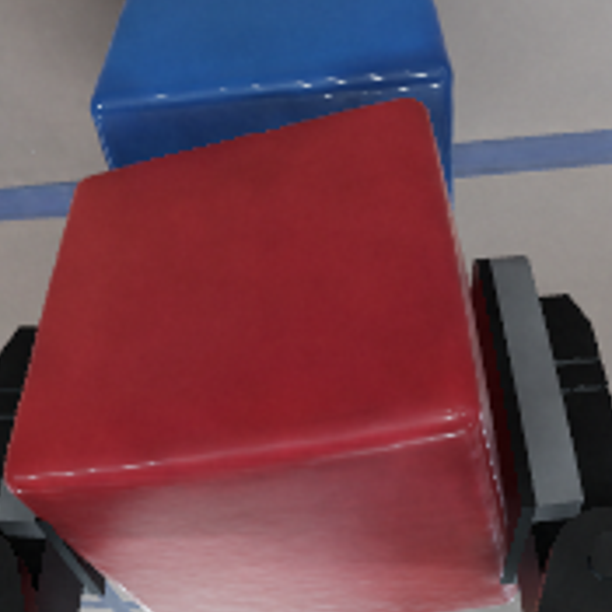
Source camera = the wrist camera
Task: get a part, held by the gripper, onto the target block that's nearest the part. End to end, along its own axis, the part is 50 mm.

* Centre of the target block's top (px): (288, 223)
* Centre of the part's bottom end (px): (292, 253)
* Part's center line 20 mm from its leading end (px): (292, 360)
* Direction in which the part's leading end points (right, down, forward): [0.02, -0.66, 0.75]
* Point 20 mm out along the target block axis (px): (287, 328)
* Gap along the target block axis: 2 mm

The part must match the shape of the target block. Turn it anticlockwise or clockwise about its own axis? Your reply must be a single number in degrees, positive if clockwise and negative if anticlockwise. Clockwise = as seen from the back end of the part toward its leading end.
10.2

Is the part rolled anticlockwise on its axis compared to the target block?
Yes

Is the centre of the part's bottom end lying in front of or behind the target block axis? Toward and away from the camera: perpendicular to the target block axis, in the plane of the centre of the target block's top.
Behind

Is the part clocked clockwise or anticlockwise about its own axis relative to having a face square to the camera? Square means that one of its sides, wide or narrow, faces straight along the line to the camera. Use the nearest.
Anticlockwise

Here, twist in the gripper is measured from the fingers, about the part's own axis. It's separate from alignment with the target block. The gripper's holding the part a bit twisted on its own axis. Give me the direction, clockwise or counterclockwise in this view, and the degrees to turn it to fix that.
Clockwise, 11.2°

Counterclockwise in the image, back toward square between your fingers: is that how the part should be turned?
No
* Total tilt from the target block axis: 0.3°
